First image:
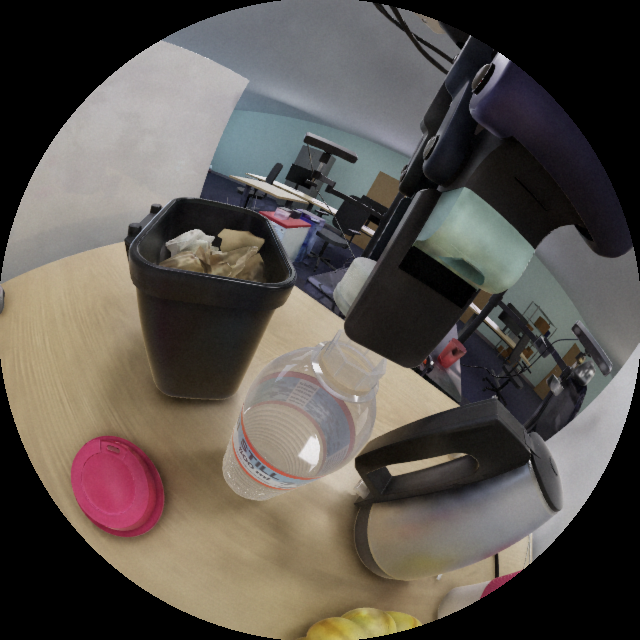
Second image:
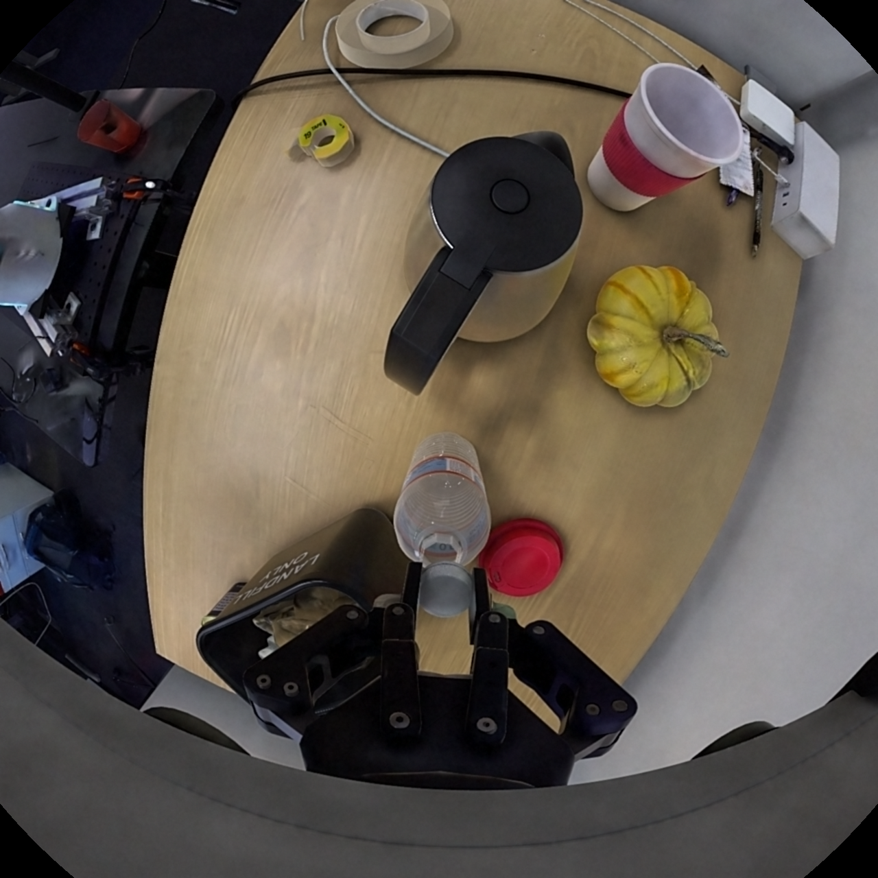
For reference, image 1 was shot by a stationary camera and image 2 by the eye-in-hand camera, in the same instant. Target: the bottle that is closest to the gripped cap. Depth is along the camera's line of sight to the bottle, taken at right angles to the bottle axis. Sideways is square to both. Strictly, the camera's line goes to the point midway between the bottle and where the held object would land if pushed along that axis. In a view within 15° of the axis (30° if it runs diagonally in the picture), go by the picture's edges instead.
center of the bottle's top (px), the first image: (362, 350)
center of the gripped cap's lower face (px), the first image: (374, 313)
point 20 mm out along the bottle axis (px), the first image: (394, 308)
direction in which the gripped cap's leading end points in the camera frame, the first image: [-0.42, 0.75, 0.51]
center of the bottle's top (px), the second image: (440, 558)
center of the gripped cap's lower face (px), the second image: (445, 583)
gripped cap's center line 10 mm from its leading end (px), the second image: (445, 594)
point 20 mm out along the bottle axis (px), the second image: (439, 578)
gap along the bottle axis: 16.4 mm
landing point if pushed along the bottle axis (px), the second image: (446, 567)
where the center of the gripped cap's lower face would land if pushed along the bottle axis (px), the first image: (348, 349)
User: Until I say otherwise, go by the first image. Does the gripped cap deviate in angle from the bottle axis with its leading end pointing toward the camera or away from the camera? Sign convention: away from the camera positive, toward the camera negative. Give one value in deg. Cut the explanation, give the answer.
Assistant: 0
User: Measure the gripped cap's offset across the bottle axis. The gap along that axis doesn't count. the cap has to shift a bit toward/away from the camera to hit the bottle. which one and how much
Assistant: away, 5.1 mm
